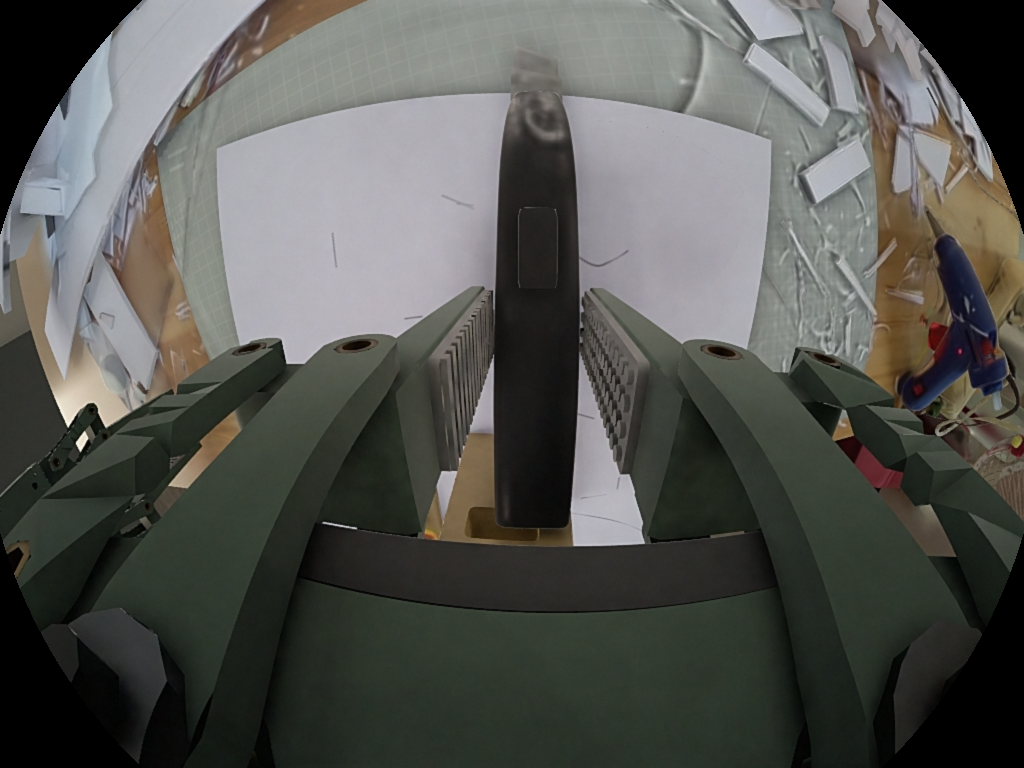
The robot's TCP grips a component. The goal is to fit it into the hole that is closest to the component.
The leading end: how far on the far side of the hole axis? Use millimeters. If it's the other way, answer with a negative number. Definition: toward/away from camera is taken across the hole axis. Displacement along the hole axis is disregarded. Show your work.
Leading end at (532, 517), hole at (502, 523)
Gap along the axis ≈ 2.5 mm
Pushed straight in, it lands at (532, 522)
Its miss has a component of 1.9 px to the far side
Scale that way ≈ 1.79 px/mm
Offset = 1.9 / 1.79 = 1.1 mm
Answer: 1.1
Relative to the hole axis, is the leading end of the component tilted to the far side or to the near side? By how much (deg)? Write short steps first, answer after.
Leading end at (532, 517)
50 mm back along its center line: (535, 399)
If it were straight, that would be at (538, 411)
The difference has a component of 15.3 px to the far side
At about 1.47 px/mm, that's 15.3 / 1.47 = 10.4 mm
Its back end leans asin(10.4 / 50) = 12° that way, so its leading end points to the near side
Answer: near side, 12°
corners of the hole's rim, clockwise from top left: (469, 506), (539, 509), (539, 541), (463, 537)
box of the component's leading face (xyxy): [495, 505, 568, 530]
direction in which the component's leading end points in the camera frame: [0.00, 0.97, 0.25]
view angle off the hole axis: 42°
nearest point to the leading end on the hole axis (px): (502, 519)
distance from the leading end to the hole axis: 11.9 mm
